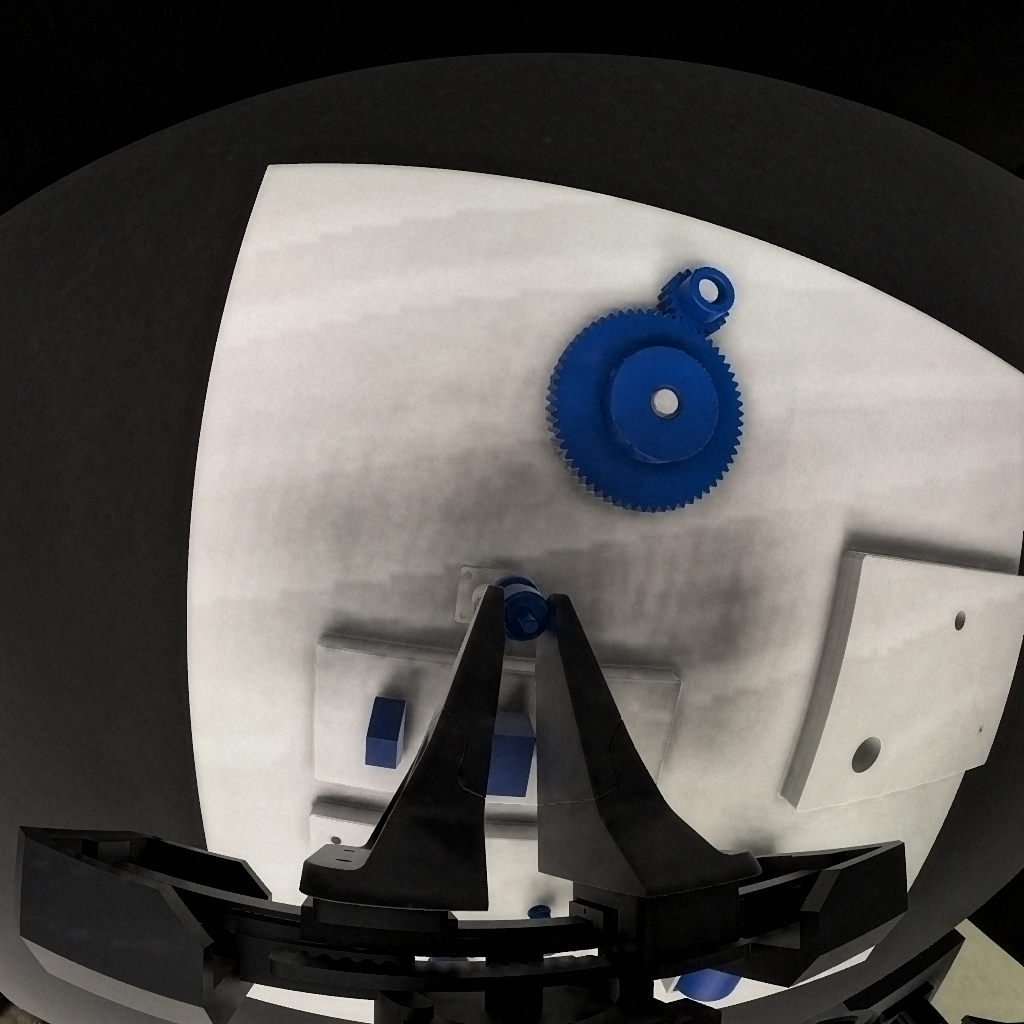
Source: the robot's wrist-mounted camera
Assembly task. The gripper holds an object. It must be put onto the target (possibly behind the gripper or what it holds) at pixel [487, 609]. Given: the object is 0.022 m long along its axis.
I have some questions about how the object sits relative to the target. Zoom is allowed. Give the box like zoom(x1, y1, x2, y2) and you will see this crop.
zoom(430, 550, 570, 690)
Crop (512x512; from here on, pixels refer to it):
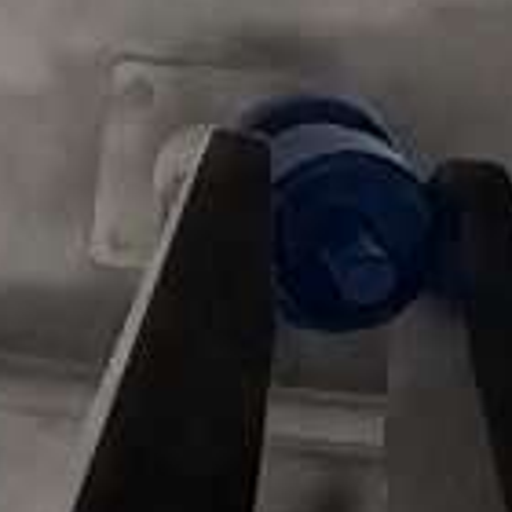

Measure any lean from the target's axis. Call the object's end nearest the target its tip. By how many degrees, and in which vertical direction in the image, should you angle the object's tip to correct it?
5.0° down

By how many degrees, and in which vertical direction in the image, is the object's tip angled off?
5.0° up

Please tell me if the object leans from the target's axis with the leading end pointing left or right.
left

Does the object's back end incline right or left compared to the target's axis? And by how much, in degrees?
6.0 degrees right

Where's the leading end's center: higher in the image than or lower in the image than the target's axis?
higher

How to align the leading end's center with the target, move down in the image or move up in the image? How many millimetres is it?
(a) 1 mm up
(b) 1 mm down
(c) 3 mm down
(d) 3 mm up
c
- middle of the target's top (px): [211, 216]
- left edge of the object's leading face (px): [207, 185]
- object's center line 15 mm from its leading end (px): [346, 248]
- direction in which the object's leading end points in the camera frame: [-0.19, -0.13, 0.97]
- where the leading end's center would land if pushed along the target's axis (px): [299, 171]
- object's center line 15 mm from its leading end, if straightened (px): [323, 230]
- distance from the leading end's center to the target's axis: 7 mm
